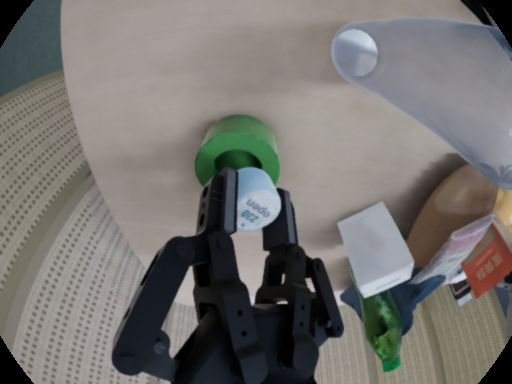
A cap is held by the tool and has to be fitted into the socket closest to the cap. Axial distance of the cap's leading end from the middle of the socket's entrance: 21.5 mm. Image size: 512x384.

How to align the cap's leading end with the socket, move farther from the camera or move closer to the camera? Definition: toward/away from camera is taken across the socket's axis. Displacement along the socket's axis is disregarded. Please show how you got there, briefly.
Leading end at [246, 188], socket at [237, 172]
Gap along the axis ≈ 21.5 mm
Pushed straight in, it lands at [247, 170]
Its miss has a component of 2.6 px closer to the camera
Scale that way ≈ 1.11 px/mm
Offset = 2.6 / 1.11 = 2.3 mm
Answer: farther

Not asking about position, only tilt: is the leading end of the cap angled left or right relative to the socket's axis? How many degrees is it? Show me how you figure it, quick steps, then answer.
Leading end at [246, 188]
20 mm back along its center line: [254, 209]
If it were straight, that would be at [245, 211]
The difference has a component of 8.8 px right
At about 1.73 px/mm, that's 8.8 / 1.73 = 5.1 mm
Its rear end leans asin(5.1 / 20) = 15° that way, so its leading end points left
Answer: 15° left

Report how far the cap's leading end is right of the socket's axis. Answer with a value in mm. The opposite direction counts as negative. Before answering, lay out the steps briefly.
Leading end at [246, 188], socket at [237, 172]
Gap along the axis ≈ 21.5 mm
Pushed straight in, it lands at [247, 170]
Its miss has a component of 9.8 px right
Scale that way ≈ 1.36 px/mm
Offset = 9.8 / 1.36 = 7.2 mm
Answer: +7.2

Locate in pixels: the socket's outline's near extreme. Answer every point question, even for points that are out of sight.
[238, 149]

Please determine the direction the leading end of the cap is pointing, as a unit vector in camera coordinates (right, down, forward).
[-0.27, -0.61, 0.74]
